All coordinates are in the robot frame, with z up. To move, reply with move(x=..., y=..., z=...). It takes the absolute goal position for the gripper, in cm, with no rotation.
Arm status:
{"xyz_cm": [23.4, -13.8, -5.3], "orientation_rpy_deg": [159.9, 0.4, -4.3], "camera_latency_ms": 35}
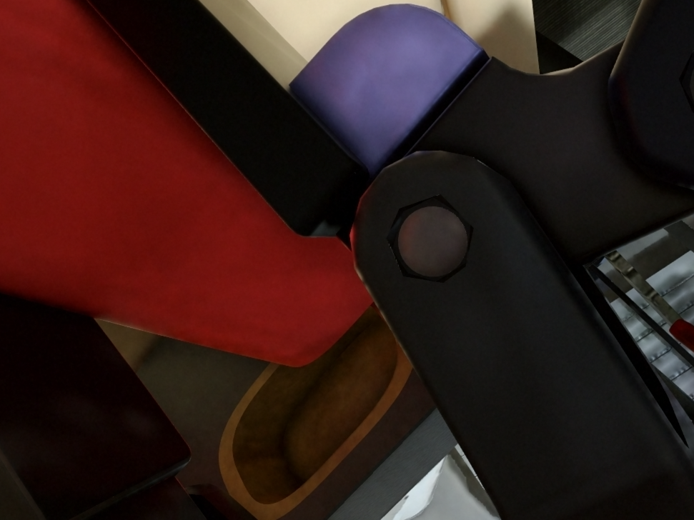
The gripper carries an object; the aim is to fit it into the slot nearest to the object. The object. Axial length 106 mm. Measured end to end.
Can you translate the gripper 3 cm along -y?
move(x=23.4, y=-16.8, z=-5.3)
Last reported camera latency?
35 ms
